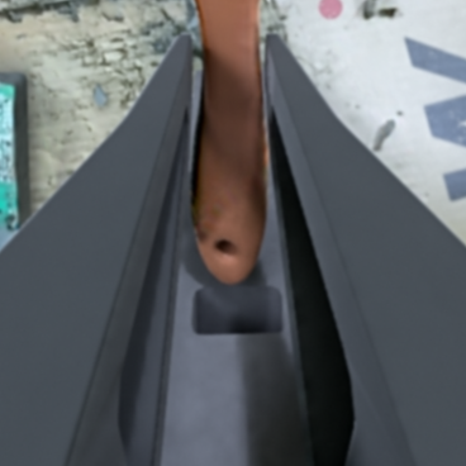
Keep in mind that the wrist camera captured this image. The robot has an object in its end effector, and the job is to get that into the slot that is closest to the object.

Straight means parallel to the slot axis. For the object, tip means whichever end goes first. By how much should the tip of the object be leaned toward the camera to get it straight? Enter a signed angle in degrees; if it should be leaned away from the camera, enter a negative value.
10°

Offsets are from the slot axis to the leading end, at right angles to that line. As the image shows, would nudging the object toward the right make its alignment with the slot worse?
No

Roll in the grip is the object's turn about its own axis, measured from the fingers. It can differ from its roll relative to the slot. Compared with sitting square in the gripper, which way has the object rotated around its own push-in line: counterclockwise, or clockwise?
It has rotated clockwise, by 12 degrees.

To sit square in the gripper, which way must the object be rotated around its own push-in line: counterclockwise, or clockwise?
It must be rotated counterclockwise, by 12 degrees.

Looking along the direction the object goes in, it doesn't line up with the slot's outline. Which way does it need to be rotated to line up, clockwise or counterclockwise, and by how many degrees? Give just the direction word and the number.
counterclockwise 13

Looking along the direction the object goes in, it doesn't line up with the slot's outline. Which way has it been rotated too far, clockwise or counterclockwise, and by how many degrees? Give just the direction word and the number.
clockwise 13

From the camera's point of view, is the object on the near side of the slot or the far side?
The far side.

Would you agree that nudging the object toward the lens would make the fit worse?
No
